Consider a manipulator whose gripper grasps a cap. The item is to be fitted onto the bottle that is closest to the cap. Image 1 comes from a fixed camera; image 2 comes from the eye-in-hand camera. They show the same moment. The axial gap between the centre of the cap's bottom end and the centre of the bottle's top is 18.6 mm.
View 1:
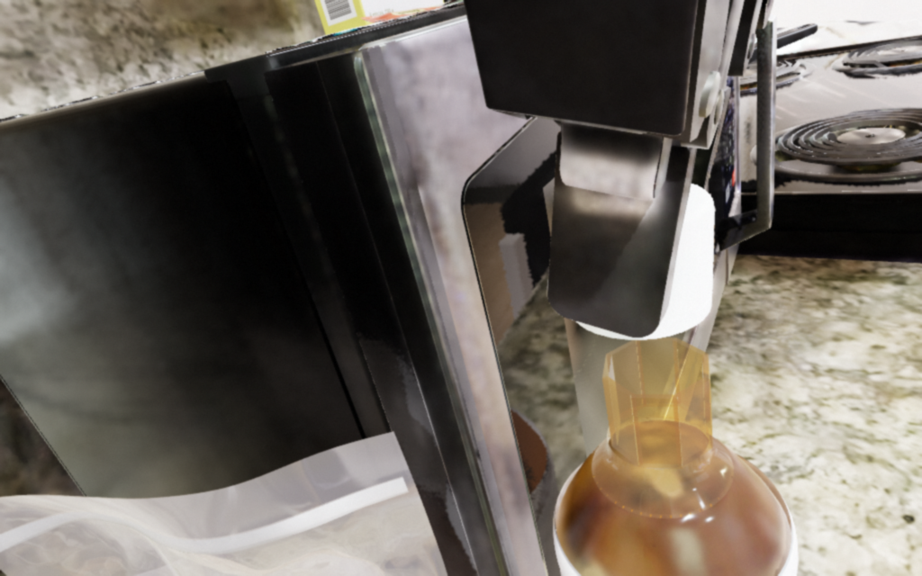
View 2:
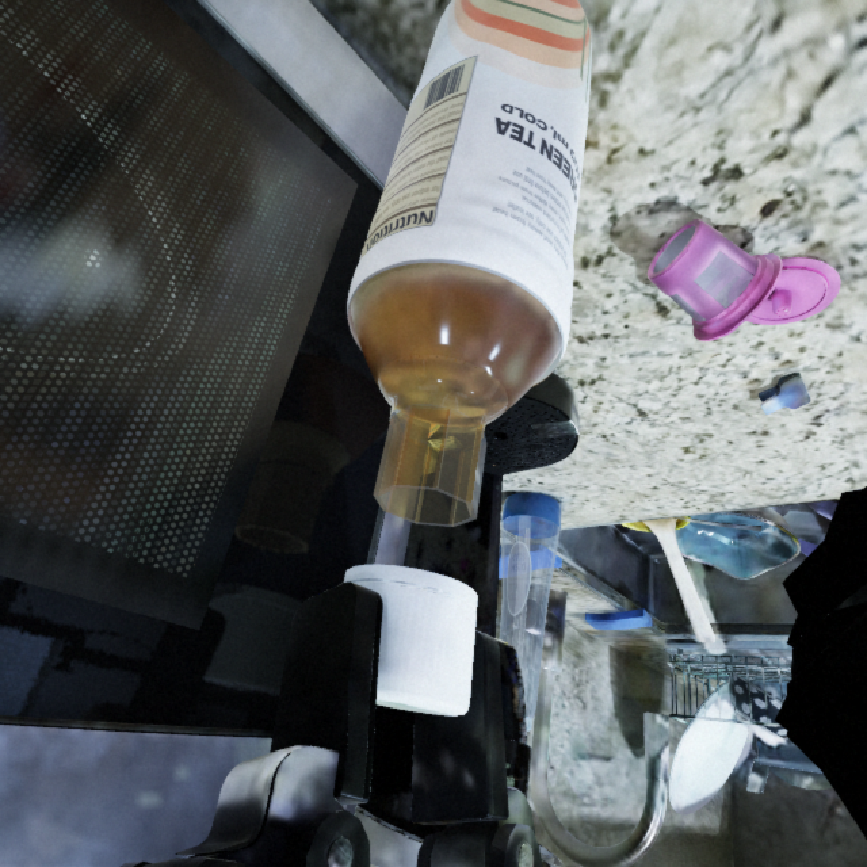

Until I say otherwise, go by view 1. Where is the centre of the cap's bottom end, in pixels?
(637, 303)
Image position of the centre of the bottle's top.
(654, 365)
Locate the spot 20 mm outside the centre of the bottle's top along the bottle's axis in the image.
(648, 294)
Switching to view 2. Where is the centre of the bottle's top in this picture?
(425, 507)
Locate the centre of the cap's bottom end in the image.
(411, 585)
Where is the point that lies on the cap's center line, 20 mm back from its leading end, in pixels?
(394, 677)
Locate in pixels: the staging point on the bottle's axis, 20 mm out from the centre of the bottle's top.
(410, 588)
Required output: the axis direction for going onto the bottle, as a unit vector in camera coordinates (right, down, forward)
[0.16, -0.86, 0.48]
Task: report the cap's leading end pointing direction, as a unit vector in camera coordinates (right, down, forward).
[0.16, -0.86, 0.49]
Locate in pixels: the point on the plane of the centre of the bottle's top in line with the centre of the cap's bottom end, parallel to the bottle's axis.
(424, 511)
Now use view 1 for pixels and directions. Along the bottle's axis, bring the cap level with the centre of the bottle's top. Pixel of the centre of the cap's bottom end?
(644, 369)
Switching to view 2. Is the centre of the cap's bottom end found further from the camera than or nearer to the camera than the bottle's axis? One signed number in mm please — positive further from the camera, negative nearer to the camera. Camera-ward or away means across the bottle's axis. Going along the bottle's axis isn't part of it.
2.7
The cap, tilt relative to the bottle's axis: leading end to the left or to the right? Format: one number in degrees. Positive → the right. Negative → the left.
0.1
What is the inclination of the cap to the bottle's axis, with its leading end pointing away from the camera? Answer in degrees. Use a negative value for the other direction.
0.8
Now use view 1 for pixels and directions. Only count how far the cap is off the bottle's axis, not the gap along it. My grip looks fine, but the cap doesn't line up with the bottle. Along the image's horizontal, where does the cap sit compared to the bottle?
To the left of it.
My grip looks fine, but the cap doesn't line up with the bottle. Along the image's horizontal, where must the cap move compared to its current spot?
To the right of it.
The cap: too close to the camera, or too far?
Too close
